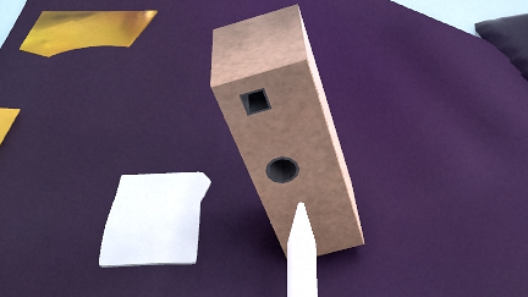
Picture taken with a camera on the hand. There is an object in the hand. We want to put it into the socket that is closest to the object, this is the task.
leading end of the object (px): (300, 203)
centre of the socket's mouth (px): (282, 170)
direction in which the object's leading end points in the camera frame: [-0.02, -0.82, 0.58]
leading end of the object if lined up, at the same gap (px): (287, 218)
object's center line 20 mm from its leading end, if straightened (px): (306, 248)
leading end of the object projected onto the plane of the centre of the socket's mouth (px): (295, 155)
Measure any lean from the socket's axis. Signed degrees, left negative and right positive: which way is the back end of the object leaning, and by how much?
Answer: -5°
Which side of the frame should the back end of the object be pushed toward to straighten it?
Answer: Right
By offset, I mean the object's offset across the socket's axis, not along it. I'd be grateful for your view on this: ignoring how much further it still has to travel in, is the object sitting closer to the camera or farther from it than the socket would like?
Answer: closer
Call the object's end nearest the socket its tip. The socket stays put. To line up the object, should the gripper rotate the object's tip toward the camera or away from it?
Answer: Rotate the tip 13° away from the camera.
